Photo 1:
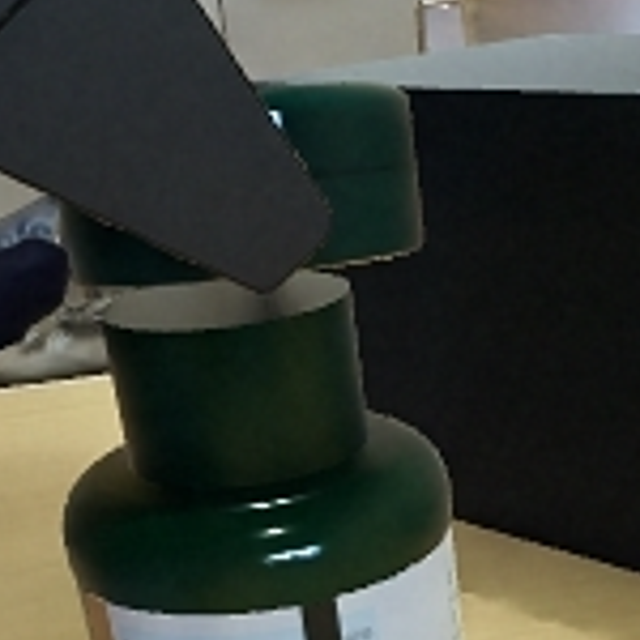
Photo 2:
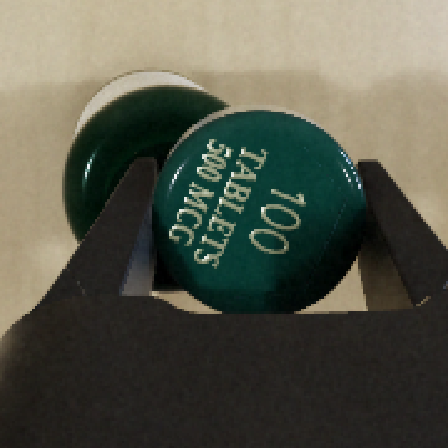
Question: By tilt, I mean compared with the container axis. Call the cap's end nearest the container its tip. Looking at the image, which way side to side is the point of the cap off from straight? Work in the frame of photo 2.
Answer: Right
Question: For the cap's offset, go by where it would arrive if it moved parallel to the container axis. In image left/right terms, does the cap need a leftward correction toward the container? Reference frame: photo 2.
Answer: Yes
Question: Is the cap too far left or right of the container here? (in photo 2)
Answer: right
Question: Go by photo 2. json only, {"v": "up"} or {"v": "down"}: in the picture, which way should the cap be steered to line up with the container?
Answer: {"v": "down"}
